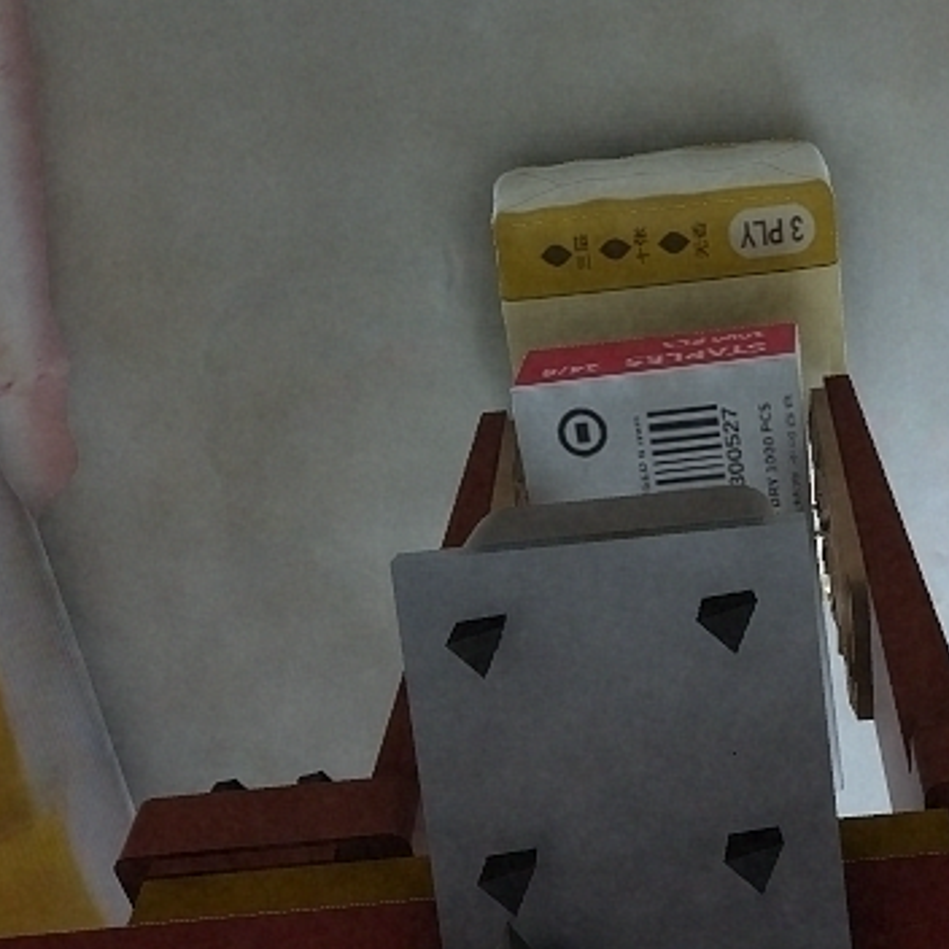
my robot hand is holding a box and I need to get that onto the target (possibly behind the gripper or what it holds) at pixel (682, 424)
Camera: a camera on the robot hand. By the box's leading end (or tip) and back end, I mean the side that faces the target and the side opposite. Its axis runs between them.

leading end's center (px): (687, 548)
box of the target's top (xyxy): [499, 201, 850, 610]
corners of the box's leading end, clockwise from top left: (524, 348), (796, 319), (832, 728), (590, 750)
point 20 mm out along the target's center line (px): (685, 491)
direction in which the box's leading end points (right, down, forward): [0.01, -0.32, 0.95]
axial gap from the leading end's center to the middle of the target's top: 19 mm
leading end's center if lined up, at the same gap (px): (685, 486)
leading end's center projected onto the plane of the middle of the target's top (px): (684, 482)
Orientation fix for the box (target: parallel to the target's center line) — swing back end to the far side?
yes
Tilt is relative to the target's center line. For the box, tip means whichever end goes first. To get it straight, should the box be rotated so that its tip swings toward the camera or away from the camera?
Toward the camera
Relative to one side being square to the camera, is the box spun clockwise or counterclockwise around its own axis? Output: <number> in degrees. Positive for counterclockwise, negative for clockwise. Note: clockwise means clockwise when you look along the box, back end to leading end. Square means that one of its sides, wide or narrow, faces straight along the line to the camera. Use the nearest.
6
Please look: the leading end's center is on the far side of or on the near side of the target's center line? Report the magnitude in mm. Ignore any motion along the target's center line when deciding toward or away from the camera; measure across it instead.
11 mm to the far side
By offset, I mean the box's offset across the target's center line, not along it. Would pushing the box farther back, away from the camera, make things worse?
Yes
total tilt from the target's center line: 4°
